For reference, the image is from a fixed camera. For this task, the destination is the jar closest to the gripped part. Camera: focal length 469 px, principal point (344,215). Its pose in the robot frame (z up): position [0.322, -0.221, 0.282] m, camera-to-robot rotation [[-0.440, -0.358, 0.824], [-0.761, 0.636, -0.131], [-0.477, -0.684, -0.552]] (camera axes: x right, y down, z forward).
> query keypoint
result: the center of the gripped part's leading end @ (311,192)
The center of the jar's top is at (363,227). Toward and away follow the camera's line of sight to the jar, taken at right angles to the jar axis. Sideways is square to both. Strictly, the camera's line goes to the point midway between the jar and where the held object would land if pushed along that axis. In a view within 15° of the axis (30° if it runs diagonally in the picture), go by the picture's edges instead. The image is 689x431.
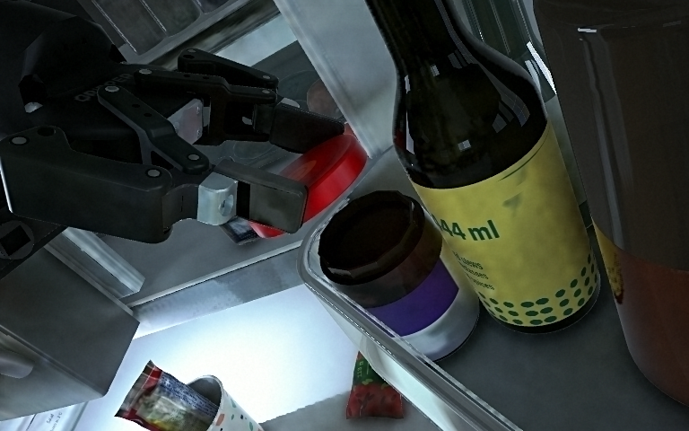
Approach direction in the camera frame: [0.48, 0.68, 0.55]
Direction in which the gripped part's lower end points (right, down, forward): [0.57, 0.74, 0.35]

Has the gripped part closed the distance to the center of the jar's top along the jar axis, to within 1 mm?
No
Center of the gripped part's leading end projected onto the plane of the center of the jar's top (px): (350,245)

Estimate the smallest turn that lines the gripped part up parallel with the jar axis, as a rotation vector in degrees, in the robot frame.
[0, -13, 0]

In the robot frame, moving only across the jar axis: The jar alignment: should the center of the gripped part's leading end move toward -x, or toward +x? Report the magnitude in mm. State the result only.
+x, 4.6 mm

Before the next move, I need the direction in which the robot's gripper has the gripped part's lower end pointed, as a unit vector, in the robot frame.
[-0.23, -0.01, -0.97]

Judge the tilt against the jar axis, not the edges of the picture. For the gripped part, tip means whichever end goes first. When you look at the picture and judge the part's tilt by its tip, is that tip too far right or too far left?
The tip is too far right.

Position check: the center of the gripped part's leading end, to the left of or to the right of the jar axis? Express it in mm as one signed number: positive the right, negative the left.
-11.1

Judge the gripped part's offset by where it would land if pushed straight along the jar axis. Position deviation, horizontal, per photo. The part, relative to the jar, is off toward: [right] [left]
Left

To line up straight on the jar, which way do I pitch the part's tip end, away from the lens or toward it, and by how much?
Away from the lens, 13°

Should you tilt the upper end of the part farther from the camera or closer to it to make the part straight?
closer

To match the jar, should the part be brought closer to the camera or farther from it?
Farther

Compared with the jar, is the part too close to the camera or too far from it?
Too close

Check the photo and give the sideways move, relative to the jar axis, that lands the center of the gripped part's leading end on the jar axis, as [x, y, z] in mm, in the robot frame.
[4.6, -11.9, 0.0]
